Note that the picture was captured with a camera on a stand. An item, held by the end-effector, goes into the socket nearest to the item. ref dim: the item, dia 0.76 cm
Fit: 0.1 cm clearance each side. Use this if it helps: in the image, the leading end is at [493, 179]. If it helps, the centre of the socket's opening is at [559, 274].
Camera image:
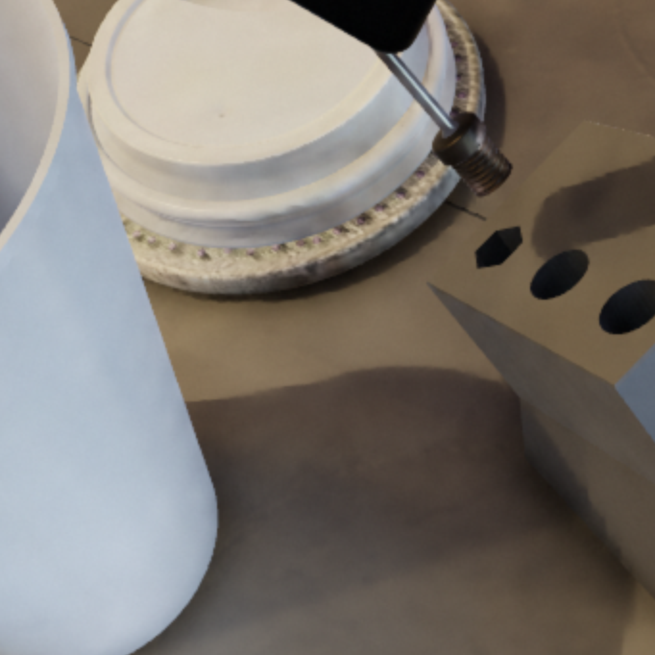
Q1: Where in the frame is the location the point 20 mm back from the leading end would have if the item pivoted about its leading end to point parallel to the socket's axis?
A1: [413, 67]
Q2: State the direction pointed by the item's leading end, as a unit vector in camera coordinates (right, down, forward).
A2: [0.65, 0.58, 0.50]
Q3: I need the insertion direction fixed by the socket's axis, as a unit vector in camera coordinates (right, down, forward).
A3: [0.58, 0.58, 0.57]
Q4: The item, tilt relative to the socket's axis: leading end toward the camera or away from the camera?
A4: Toward
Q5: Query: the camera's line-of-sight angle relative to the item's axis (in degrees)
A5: 66°
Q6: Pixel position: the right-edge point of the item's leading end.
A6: [511, 163]
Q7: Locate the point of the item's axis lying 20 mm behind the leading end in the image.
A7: [402, 72]
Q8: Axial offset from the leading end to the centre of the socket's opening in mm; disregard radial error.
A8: 16.0 mm
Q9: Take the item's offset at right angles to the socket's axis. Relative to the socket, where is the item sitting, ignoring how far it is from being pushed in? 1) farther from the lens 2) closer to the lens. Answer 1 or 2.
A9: 1
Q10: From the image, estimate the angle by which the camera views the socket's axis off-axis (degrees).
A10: 57°
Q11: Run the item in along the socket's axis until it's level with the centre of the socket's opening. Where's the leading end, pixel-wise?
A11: [549, 258]
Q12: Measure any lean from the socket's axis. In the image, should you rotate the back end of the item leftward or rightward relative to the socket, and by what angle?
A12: Rightward, 4°
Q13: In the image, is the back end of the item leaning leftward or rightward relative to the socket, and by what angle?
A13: Leftward, 4°
